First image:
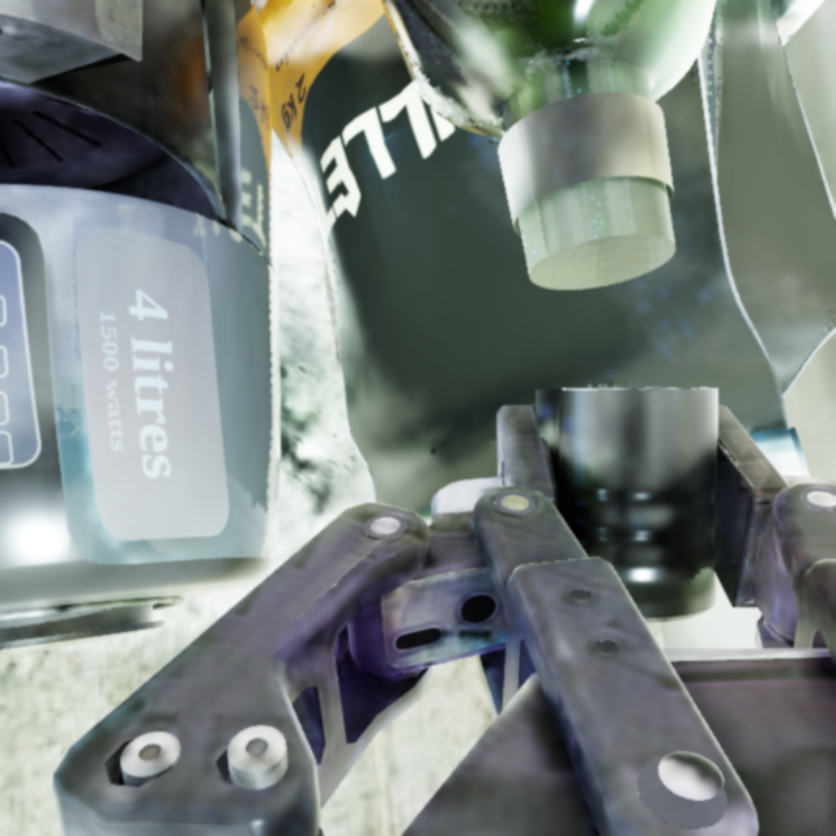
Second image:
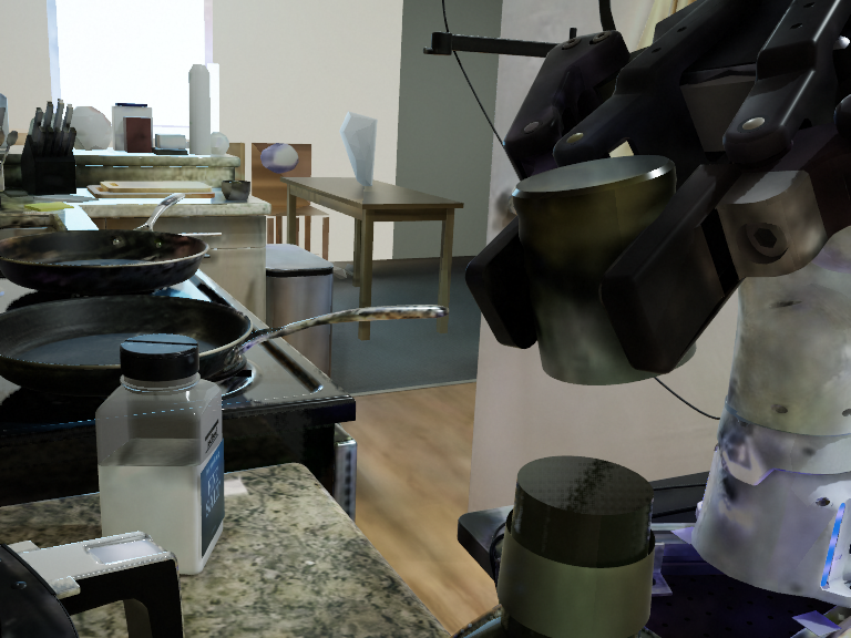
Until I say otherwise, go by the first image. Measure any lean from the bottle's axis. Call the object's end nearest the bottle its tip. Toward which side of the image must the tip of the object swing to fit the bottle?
Left
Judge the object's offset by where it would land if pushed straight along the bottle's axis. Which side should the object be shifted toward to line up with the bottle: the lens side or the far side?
the far side
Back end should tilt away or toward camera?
toward
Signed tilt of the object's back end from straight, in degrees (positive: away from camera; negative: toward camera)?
+11°
